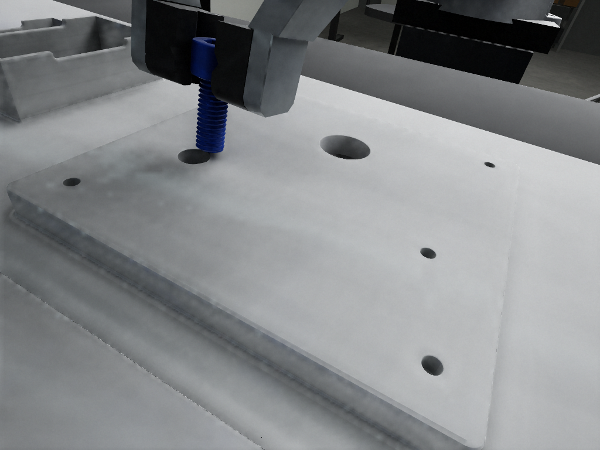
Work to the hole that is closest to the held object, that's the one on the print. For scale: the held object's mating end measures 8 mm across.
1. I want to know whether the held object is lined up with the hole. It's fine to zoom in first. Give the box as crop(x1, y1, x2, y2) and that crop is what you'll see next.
crop(130, 20, 300, 190)
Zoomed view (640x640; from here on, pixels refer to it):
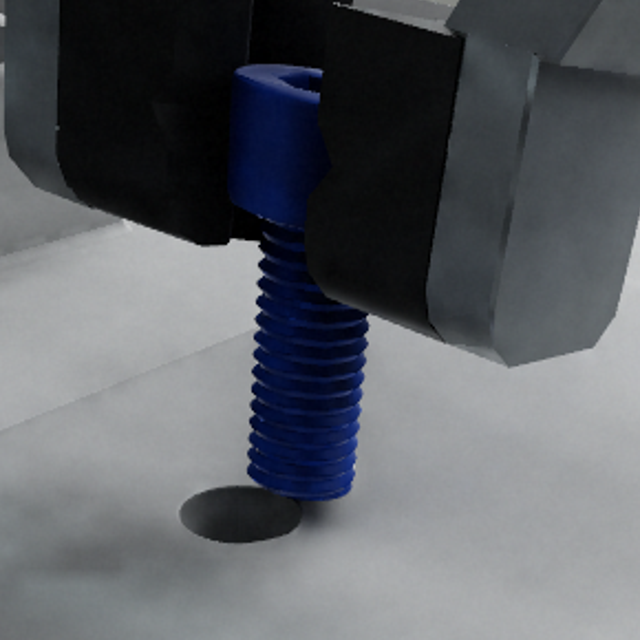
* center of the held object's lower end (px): [300, 480]
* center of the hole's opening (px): [240, 512]
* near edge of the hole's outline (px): [241, 542]
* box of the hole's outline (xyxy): [180, 485, 300, 541]
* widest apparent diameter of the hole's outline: 120 px
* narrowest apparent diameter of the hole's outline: 56 px
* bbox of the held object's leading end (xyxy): [246, 459, 353, 503]
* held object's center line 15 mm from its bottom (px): [315, 286]
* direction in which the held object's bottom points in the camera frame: [-0.20, 0.82, 0.54]
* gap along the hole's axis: 2.3 mm
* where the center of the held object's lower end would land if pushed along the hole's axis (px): [301, 507]
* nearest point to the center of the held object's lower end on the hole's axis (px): [239, 485]
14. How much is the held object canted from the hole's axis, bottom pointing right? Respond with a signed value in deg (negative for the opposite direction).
-5
